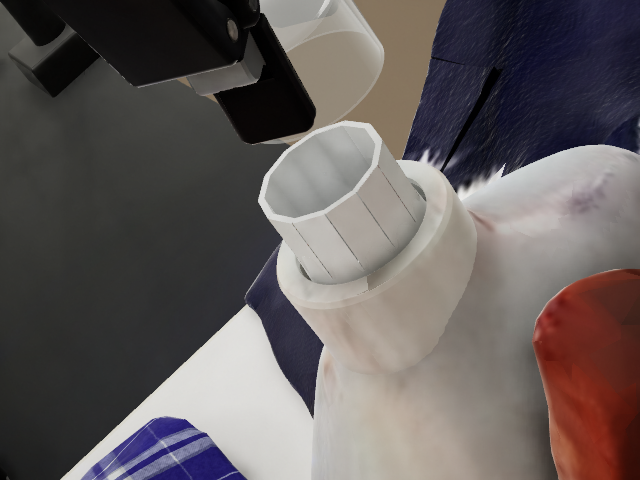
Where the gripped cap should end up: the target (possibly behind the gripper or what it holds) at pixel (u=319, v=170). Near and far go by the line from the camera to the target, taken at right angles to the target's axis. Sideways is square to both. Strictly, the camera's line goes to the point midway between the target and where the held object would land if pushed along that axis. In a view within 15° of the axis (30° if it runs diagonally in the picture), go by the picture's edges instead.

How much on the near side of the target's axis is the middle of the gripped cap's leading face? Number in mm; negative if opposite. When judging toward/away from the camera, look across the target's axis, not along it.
-9
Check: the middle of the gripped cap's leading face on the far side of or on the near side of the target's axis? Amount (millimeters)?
Far side, 9 mm
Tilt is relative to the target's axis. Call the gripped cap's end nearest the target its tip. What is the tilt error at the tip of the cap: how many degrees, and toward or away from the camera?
2° away from the camera
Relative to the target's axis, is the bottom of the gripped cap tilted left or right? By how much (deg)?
Left, 1°
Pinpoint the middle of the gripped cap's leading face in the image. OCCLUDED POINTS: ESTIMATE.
(309, 85)
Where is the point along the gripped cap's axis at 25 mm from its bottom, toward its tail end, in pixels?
(267, 19)
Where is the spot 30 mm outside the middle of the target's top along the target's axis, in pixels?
(265, 94)
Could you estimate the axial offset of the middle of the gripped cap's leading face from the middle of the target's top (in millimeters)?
19 mm
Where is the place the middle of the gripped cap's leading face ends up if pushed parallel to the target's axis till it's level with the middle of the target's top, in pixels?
(342, 134)
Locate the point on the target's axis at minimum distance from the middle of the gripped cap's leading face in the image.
(285, 121)
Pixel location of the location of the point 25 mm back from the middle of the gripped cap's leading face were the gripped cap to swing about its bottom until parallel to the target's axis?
(264, 18)
